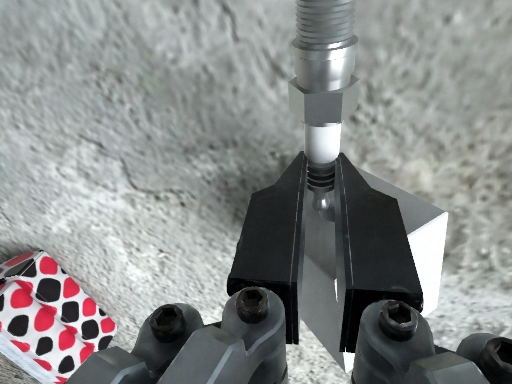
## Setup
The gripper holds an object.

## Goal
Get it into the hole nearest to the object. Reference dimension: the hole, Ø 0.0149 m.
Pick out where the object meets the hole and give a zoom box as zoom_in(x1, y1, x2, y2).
zoom_in(160, 50, 400, 290)
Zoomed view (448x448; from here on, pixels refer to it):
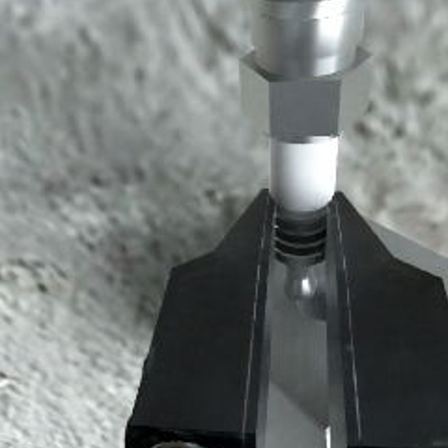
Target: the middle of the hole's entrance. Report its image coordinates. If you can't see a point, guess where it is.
[336, 296]
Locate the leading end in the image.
[299, 290]
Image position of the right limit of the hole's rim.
[378, 292]
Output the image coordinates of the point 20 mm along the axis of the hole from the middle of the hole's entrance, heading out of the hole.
[327, 204]
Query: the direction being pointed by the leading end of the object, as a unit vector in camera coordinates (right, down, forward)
[0.10, 0.77, 0.63]
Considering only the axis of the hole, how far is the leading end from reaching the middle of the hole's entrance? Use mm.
4.4 mm
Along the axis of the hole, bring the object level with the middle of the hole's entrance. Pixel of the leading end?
[301, 309]
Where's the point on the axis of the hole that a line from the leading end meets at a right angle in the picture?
[334, 277]
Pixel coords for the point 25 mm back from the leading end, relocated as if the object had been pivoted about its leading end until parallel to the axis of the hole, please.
[282, 168]
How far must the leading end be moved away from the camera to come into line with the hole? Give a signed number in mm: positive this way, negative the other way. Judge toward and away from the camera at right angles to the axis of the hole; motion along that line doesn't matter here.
+3.0
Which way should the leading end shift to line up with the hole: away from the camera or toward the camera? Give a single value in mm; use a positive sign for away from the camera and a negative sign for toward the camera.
+3.0
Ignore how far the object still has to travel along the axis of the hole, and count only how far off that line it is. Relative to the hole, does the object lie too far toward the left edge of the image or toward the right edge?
It lies too far toward the left edge.
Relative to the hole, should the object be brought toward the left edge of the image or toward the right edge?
It should be brought toward the right edge.
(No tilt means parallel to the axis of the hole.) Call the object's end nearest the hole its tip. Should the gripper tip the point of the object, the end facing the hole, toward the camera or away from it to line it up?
Toward the camera
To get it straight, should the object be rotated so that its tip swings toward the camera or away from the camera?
Toward the camera
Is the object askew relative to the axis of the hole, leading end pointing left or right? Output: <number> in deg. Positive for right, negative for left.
-7
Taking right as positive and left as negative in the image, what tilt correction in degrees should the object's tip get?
7°
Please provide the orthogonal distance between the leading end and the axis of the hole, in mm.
7.3
